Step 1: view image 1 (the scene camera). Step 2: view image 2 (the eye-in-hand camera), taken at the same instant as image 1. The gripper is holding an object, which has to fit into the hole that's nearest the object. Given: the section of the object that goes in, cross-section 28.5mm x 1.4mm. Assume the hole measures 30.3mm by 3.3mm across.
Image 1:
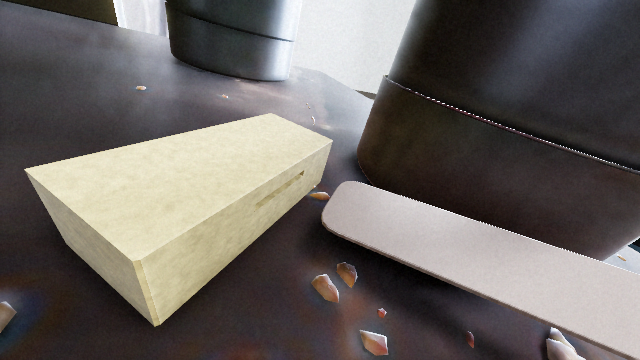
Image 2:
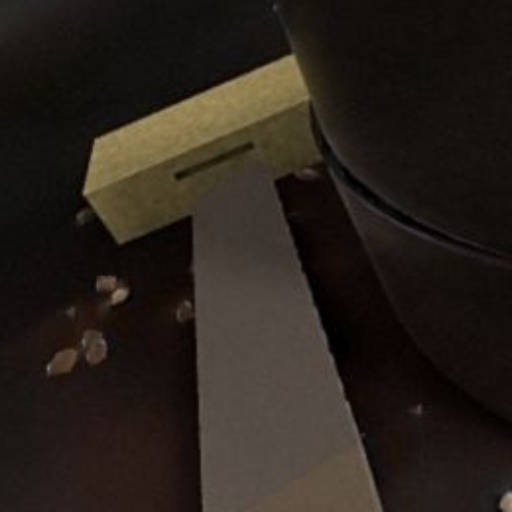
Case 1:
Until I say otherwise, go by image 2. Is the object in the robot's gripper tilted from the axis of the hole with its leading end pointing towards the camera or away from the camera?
Away
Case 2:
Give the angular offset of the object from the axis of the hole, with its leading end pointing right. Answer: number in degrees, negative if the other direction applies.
-1.0
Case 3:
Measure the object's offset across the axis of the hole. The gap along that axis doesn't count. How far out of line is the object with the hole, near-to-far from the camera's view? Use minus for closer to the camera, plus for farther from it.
-3.8 mm
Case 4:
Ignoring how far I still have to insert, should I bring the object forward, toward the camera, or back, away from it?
I should bring it back.
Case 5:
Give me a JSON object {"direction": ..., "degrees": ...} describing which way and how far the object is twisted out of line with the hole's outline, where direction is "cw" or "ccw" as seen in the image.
{"direction": "ccw", "degrees": 8.1}
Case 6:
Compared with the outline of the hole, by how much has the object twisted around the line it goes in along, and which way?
Anticlockwise, 8.1°.
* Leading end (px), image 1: [330, 197]
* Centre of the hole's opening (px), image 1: [283, 187]
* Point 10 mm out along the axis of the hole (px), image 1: [305, 200]
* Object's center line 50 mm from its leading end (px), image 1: [484, 255]
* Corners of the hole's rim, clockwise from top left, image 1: [255, 204], [304, 169], [302, 176], [254, 211]
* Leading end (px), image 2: [228, 177]
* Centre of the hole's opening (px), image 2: [214, 161]
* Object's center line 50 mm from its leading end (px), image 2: [243, 264]
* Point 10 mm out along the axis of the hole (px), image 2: [215, 176]
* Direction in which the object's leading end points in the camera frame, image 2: [-0.15, -0.36, 0.92]
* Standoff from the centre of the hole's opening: 17.2 mm
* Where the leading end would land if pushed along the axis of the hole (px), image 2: [224, 150]
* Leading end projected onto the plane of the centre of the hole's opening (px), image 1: [291, 177]
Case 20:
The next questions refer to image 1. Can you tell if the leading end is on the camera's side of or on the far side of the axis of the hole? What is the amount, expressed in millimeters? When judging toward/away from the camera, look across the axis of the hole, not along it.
Far side, 2.6 mm
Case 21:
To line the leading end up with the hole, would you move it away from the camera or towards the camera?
Towards
